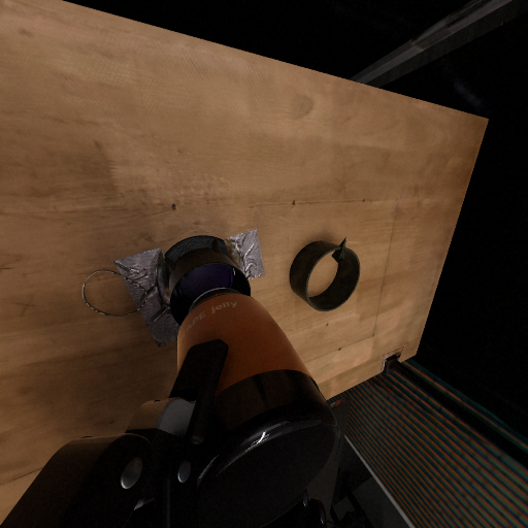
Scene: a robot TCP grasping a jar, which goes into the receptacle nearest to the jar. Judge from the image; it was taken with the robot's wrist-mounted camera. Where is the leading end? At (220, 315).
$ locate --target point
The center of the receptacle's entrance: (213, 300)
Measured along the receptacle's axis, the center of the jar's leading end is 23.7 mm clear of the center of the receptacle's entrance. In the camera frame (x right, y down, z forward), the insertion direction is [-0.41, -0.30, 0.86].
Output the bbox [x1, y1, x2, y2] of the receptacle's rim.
[172, 264, 249, 332]
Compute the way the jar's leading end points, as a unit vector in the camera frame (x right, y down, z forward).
[-0.36, -0.34, 0.87]
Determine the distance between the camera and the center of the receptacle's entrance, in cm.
21.2 cm
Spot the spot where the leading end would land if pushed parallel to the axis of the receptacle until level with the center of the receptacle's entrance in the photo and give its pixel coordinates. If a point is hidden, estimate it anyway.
(214, 303)
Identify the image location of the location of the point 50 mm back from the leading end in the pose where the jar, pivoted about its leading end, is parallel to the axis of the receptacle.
(236, 352)
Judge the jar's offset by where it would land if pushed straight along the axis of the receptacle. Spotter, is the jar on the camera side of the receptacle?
No
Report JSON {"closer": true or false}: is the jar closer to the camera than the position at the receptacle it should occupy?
{"closer": false}
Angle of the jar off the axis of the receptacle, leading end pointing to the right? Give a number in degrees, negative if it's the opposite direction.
+4
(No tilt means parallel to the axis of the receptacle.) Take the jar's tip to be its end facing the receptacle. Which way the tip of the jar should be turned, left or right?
It should be turned to the left.
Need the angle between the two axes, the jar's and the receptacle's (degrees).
4 degrees
